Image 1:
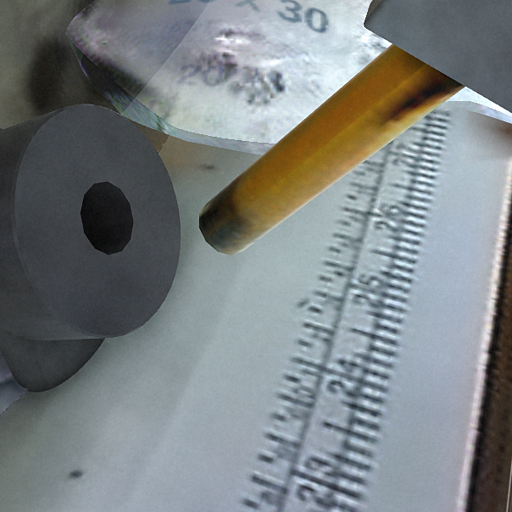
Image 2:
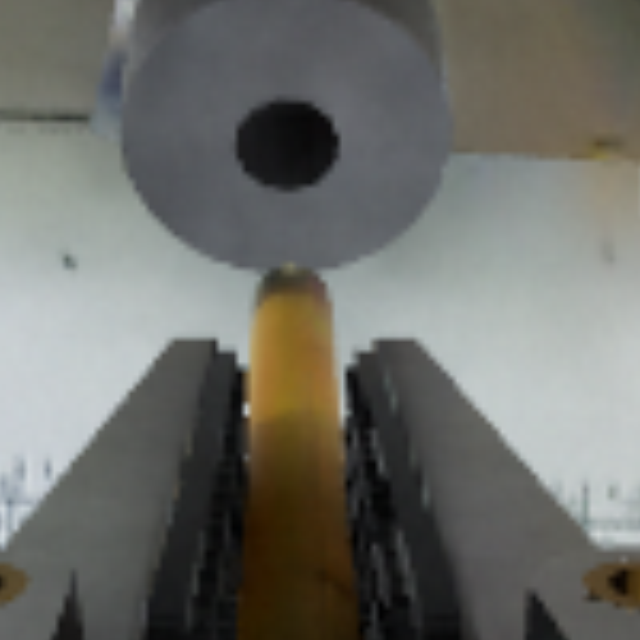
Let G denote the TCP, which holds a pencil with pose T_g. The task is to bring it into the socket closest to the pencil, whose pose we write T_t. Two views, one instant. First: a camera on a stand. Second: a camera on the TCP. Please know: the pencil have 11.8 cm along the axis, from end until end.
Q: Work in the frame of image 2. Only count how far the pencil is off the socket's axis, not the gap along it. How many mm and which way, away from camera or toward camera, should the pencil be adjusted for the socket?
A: 9.1 mm toward the camera.

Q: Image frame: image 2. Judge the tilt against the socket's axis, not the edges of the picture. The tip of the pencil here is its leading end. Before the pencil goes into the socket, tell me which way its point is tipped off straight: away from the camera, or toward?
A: Away
